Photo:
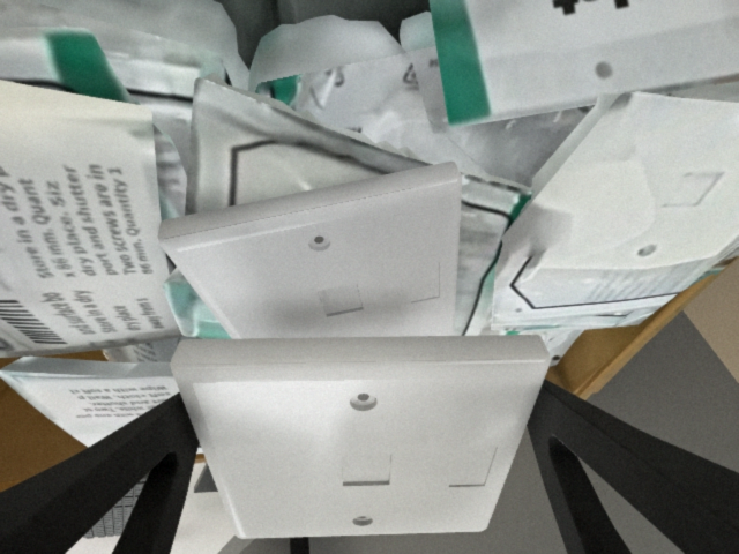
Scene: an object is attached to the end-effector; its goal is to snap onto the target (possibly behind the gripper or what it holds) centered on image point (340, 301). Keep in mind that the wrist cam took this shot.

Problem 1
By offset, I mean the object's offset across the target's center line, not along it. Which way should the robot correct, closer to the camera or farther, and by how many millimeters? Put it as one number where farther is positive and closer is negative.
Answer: -8.2 mm
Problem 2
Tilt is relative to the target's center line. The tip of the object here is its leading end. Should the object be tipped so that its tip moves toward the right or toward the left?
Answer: Its tip should move toward the left.
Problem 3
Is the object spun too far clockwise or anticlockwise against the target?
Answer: clockwise
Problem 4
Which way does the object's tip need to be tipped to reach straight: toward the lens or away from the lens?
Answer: Toward the lens, by 15°.
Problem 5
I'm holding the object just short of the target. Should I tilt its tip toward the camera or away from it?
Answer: Toward the camera.
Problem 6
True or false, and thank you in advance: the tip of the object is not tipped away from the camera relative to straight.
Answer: False
